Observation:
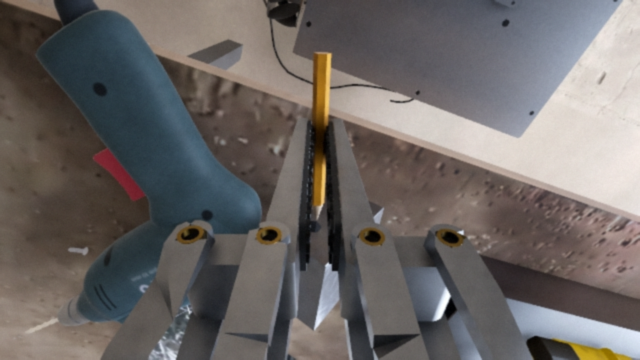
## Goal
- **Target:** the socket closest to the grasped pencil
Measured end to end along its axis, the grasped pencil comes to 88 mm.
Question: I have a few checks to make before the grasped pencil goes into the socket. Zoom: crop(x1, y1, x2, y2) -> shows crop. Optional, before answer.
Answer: crop(260, 150, 360, 250)
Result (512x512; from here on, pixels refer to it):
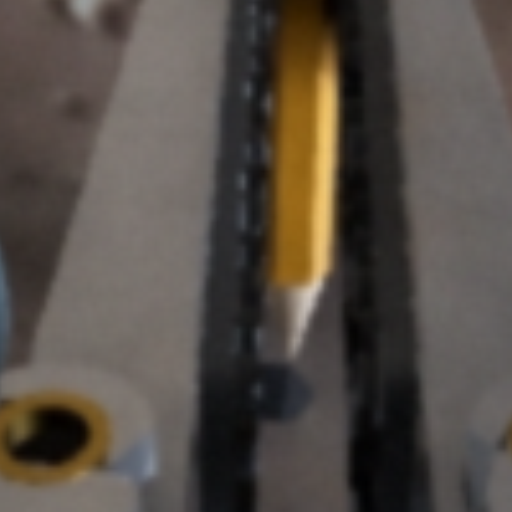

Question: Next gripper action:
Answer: Tilt the grasped pencil's rear end 5° right, pivoting on its leading end. Shift the grasped pencil 2.3 mm left and 2.6 mm toward the camera. Then slide it straight in.

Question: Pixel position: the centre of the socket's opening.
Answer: (264, 391)

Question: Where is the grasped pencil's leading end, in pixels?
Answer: (290, 359)

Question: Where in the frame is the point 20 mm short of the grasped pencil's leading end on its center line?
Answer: (295, 204)

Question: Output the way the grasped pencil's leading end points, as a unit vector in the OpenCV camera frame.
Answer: [-0.03, 0.87, 0.48]

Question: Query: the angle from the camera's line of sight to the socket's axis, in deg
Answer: 51

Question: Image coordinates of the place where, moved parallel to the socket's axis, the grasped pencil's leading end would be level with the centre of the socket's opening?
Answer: (287, 378)
